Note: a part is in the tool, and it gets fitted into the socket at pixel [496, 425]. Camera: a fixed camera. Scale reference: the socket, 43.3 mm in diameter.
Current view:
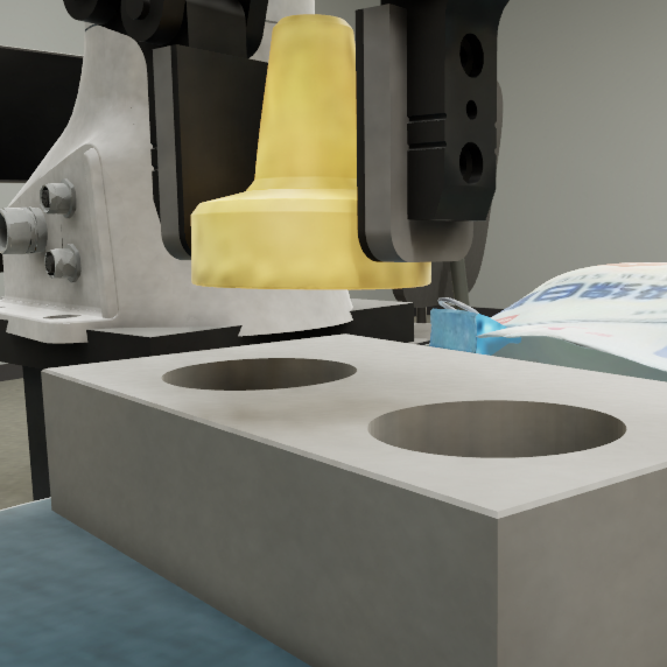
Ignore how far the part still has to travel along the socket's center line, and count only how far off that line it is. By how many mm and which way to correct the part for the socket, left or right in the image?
31 mm right

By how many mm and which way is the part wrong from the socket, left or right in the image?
31 mm left

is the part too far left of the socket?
yes

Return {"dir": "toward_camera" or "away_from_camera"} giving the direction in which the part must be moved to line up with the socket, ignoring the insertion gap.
{"dir": "toward_camera"}
